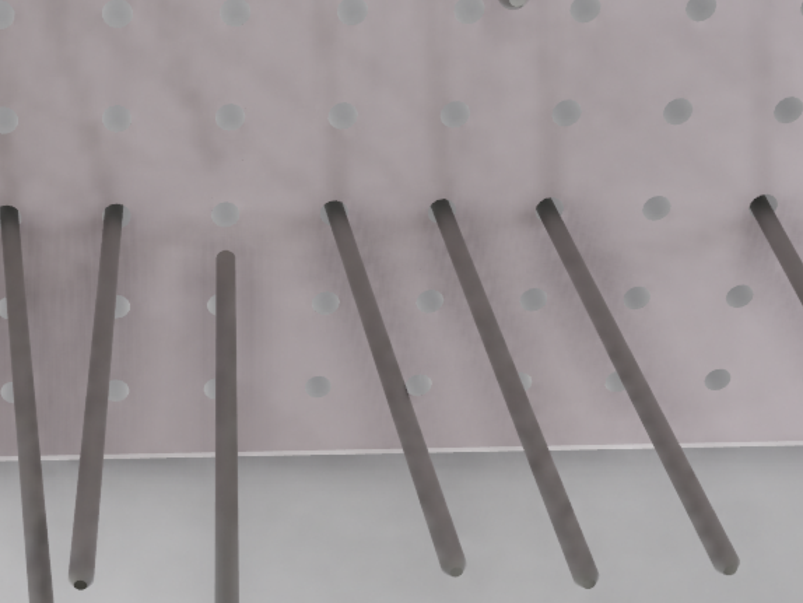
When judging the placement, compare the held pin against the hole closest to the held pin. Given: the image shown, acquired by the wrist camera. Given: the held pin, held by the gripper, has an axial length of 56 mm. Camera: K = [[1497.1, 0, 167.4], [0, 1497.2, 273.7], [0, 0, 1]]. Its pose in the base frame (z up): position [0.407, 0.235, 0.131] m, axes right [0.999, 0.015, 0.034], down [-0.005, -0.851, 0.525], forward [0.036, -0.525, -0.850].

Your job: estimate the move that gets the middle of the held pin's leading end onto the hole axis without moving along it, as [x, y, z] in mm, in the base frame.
[0.4, 0.0, 0.0]
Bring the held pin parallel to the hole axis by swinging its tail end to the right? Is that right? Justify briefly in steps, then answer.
Leading end at [225, 253]
30 mm back along its center line: [226, 523]
If it were straight, that would be at [254, 474]
The difference has a component of 34.3 px to the left
At about 14.12 px/mm, that's 34.3 / 14.12 = 2.4 mm
Its tail end leans asin(2.4 / 30) = 5° that way, so its leading end points to the right
So: Yes
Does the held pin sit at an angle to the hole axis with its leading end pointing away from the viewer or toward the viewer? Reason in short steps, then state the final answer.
If it were straight, the held pin would be seen about 31° from end-on
It's seen about 40° from end-on
Its tail end leans 40 - 31 = 9° away from the viewer, so its leading end points toward the viewer
So: Toward
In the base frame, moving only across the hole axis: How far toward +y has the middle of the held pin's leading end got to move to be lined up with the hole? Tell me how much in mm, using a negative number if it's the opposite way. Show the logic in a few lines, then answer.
Move to the right ≈ 0.4 mm, along [0.99, 0.15, 0.00]
Move away from the viewer ≈ 0.1 mm, along [0.15, -0.99, 0.00]
y: 0.4 × 0.15 + 0.1 × -0.99 = 0.0 mm
So: 0.0
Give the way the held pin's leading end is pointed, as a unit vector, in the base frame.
[0.06, 0.16, -0.99]
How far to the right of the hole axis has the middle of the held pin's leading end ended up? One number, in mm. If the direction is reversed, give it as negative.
-0.4
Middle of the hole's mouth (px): [225, 214]
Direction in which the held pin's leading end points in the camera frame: [0.03, -0.66, 0.76]
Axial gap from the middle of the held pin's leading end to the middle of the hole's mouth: 6.9 mm
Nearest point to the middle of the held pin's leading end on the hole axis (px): [230, 254]
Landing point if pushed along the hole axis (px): [220, 214]
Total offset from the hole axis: 0.4 mm
